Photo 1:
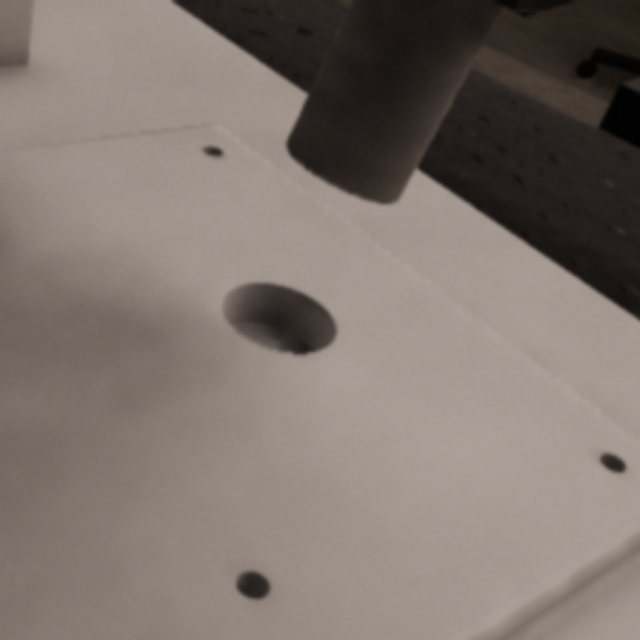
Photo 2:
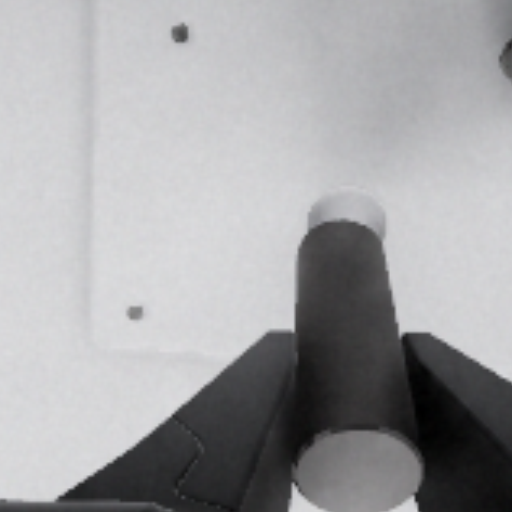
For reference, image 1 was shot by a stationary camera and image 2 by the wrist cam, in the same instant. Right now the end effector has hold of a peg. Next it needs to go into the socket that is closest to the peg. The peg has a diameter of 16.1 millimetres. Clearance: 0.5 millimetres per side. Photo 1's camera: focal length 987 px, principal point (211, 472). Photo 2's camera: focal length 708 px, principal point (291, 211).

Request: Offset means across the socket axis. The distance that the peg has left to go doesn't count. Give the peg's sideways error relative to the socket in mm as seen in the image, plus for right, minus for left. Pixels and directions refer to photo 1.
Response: +1.9 mm

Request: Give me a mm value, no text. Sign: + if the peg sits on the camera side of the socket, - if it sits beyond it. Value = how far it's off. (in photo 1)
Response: 2.9

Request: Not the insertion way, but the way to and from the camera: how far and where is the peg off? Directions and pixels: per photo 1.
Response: 2.9 mm too close to the camera

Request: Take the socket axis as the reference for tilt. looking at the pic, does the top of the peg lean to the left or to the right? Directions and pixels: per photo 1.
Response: right

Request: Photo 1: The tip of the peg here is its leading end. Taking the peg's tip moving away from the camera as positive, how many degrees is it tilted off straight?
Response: -10.8°
